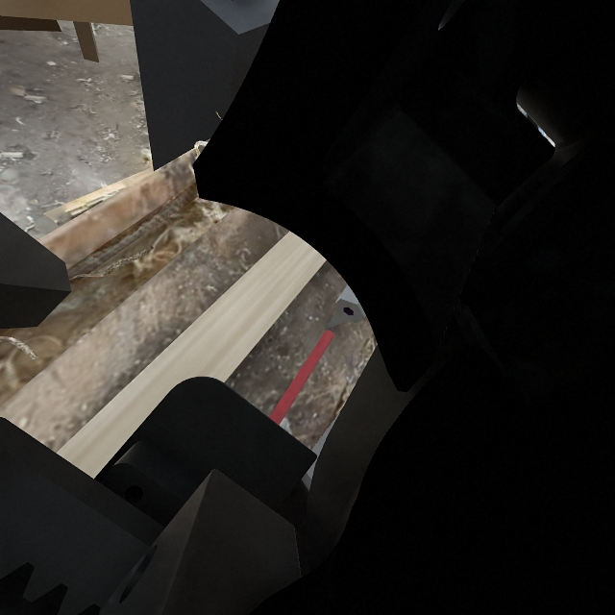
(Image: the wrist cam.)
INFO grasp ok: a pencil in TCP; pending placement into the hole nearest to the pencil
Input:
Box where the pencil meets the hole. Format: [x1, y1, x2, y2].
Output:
[270, 290, 380, 400]
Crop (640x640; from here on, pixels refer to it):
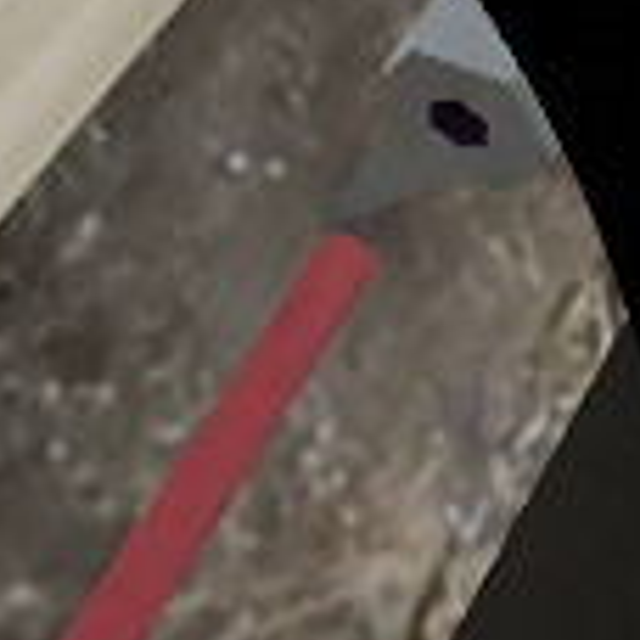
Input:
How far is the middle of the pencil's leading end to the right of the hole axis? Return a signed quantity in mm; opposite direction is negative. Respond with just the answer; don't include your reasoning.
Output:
-2.0
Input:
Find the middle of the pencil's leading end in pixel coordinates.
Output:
(350, 252)
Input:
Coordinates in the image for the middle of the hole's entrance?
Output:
(458, 123)
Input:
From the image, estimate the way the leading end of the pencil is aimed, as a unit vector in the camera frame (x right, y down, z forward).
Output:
[0.51, -0.69, 0.51]
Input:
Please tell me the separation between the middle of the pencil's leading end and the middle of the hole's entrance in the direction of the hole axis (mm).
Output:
22.0 mm
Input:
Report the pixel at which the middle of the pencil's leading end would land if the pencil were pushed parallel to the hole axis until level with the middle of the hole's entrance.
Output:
(452, 97)
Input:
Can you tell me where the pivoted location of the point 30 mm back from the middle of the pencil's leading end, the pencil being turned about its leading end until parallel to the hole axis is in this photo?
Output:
(183, 505)
